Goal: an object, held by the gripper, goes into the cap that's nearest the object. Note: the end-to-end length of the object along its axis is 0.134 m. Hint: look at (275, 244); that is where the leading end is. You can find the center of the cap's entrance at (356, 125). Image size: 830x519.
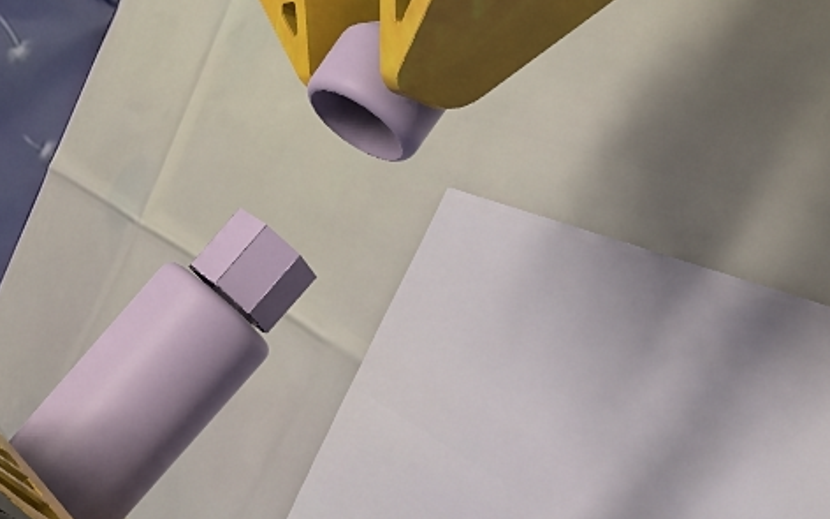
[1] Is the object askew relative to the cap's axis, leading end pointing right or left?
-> right

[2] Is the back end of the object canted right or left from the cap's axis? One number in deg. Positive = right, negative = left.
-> -6

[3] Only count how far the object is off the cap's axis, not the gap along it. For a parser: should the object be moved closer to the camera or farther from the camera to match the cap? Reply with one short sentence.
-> It should be moved farther from the camera.

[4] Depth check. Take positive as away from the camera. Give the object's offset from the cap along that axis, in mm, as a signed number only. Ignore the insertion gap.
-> -12.2

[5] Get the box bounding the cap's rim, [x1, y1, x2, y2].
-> [311, 89, 402, 159]

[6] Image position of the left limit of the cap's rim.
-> (311, 94)

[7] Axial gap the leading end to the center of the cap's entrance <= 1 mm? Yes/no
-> no

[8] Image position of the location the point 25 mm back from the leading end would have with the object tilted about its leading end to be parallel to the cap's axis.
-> (182, 376)

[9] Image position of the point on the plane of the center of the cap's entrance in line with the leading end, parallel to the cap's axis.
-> (374, 104)
